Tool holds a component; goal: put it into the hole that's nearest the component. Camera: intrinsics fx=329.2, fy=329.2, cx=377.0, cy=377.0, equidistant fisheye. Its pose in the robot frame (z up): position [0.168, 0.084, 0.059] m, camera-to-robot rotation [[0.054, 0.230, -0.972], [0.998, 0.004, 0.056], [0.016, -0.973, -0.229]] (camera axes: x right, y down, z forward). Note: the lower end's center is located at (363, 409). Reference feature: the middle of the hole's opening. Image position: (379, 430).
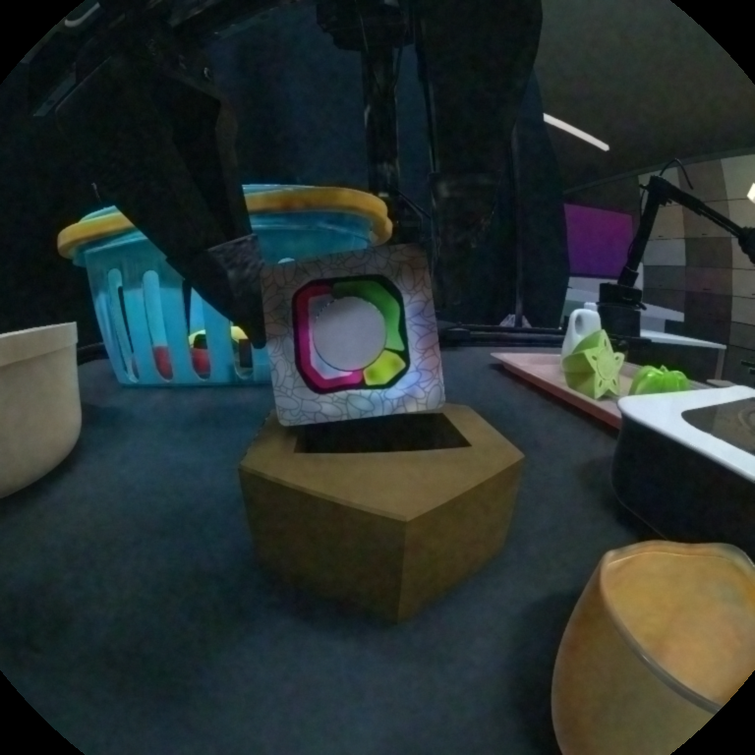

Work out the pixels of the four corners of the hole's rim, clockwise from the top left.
(304, 415), (442, 412), (473, 447), (292, 453)

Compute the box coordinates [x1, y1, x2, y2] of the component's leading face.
[279, 394, 445, 427]

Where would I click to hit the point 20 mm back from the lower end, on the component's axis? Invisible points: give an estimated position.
(353, 328)

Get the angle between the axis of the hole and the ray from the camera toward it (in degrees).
67°

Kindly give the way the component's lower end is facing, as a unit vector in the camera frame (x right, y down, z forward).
[0.13, 0.99, 0.08]

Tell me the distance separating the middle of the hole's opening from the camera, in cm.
7.9 cm

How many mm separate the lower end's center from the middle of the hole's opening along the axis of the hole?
4 mm

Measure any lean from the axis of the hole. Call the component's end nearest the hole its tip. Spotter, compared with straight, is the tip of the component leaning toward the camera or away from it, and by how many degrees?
Toward the camera, 9°

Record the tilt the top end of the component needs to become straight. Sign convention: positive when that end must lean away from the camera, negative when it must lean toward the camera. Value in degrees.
-9°

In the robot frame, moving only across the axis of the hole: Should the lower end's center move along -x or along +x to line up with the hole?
+x

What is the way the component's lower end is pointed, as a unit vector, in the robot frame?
[0.16, 0.14, -0.98]

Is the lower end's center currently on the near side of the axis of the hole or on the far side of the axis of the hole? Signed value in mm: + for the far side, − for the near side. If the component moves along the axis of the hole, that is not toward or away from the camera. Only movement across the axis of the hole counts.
3

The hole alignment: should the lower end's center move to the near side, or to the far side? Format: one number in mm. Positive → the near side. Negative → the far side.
3

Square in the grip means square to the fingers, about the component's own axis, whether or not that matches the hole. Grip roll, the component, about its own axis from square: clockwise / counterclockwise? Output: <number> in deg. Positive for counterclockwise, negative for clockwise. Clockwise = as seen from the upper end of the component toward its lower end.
8

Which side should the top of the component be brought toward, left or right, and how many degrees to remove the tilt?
Right, 8°

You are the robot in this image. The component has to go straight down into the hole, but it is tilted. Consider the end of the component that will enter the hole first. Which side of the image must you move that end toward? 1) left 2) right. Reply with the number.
1

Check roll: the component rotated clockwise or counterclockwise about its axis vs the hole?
Clockwise

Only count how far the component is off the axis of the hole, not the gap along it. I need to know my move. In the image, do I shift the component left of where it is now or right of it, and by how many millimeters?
Right of it, 4 mm

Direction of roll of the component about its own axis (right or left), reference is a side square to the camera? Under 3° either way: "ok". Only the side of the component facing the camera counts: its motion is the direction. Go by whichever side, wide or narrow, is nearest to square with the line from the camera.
Left

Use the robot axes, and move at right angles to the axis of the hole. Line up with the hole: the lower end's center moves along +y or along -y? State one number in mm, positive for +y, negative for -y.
4

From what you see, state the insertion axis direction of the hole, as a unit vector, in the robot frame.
[0.00, 0.00, -1.00]
